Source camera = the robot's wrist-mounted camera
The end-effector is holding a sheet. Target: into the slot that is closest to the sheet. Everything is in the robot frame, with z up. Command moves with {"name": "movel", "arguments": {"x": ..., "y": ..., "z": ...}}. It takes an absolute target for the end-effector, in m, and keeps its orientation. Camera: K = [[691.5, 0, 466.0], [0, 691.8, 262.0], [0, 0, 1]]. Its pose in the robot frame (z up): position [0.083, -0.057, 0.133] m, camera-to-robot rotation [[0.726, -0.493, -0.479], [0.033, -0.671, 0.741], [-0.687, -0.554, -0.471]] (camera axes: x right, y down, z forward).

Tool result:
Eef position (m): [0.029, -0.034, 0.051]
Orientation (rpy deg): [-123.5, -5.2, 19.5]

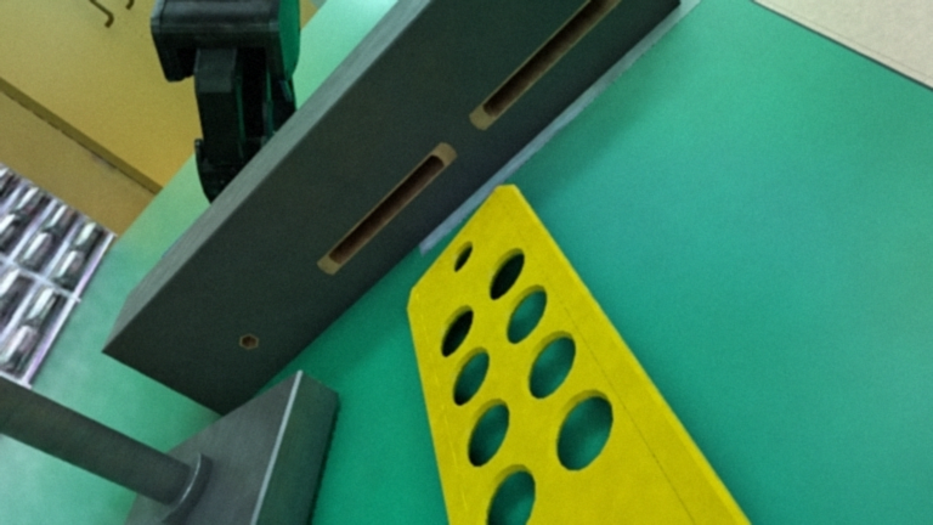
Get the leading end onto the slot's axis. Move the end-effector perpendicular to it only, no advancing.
{"name": "movel", "arguments": {"x": 0.010, "y": -0.038, "z": 0.063}}

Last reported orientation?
[-123.5, -5.2, 19.5]

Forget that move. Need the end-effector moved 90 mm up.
{"name": "movel", "arguments": {"x": 0.029, "y": -0.034, "z": 0.141}}
